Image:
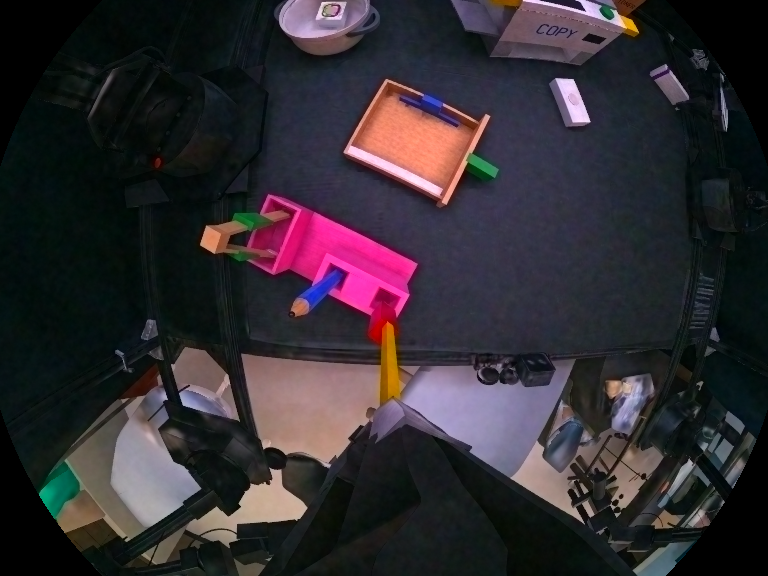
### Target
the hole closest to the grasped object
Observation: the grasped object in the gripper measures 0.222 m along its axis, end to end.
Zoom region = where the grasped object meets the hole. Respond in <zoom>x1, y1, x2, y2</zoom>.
<zoom>330, 260, 430, 360</zoom>
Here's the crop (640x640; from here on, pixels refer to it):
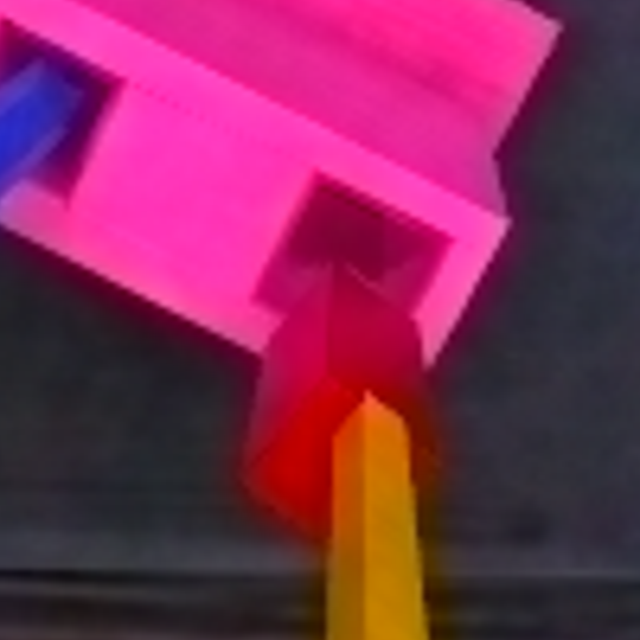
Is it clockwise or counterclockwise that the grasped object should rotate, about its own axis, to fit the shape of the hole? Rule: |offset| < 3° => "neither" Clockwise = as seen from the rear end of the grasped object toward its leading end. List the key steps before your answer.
Across its leading end, its midline runs from x=298, y=300 to x=385, y=366
Matched to the hole, that would run from x=292, y=309 to x=391, y=358
So it's rolled about 11° clockwise
=> Counterclockwise
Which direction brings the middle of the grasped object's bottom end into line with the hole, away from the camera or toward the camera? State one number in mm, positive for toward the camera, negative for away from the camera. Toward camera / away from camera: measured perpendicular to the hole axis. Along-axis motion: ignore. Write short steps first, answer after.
Leading end at x=342, y=333, hole at x=348, y=272
Gap along the axis ≈ 13.1 mm
Pushed straight in, it lands at x=345, y=307
Its miss has a component of 34.9 px away from the camera
Scale that way ≈ 6.78 px/mm
Offset = 34.9 / 6.78 = 5.1 mm
=> 5.1
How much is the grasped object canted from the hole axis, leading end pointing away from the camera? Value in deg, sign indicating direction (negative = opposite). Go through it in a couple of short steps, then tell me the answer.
If it were straight, the grasped object would be seen about 17° from end-on
It's seen about 14° from end-on
Its rear end leans 17 - 14 = 3° toward the camera, so its leading end points away from the camera
=> 3
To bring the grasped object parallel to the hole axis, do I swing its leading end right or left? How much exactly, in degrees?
1° right
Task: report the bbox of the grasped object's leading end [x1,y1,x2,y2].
[264, 257, 420, 408]
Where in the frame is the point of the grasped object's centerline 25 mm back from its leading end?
x=341, y=383
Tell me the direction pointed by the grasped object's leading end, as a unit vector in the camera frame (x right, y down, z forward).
[0.00, -0.15, 0.99]
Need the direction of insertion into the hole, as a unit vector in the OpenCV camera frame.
[0.03, -0.21, 0.98]
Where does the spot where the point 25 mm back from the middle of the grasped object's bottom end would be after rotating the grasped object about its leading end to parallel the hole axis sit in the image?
x=335, y=393
